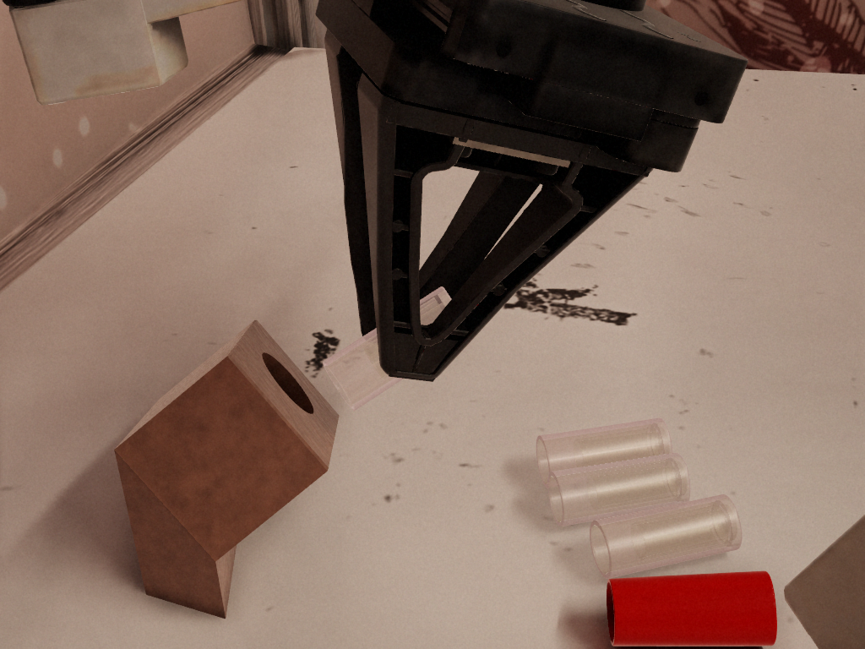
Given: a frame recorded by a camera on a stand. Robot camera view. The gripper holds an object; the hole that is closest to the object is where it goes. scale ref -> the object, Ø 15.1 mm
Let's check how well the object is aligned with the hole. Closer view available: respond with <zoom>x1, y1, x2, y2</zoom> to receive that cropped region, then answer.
<zoom>170, 290, 400, 520</zoom>
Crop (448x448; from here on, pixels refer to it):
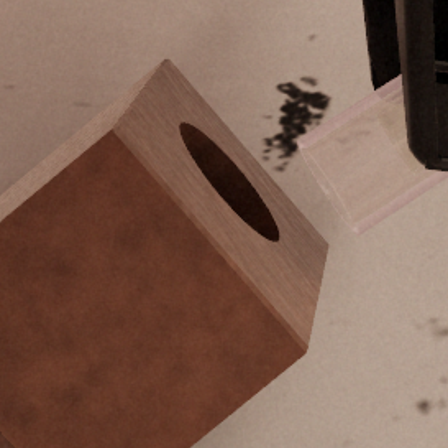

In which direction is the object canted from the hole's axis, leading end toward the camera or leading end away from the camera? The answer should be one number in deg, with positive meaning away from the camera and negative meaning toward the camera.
-5

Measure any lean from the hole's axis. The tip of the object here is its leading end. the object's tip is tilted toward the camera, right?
yes

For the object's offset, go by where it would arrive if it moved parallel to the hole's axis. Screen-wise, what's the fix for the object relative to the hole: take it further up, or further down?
Take it further up on the screen.

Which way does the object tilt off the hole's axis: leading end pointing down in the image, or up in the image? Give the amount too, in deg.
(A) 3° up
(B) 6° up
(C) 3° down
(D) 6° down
B

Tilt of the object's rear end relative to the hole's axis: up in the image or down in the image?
Down

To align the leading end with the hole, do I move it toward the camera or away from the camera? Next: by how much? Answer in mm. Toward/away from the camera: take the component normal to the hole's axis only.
Away, 8.5 mm

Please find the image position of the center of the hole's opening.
(230, 181)

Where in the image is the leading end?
(327, 188)

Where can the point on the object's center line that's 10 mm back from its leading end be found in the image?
(391, 147)

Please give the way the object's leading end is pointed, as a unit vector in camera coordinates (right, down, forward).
[-0.84, 0.54, -0.01]

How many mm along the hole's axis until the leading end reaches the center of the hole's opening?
11.4 mm

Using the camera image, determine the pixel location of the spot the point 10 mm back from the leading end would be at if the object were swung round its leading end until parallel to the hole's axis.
(385, 140)

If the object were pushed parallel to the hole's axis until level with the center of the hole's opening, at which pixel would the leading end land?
(261, 242)
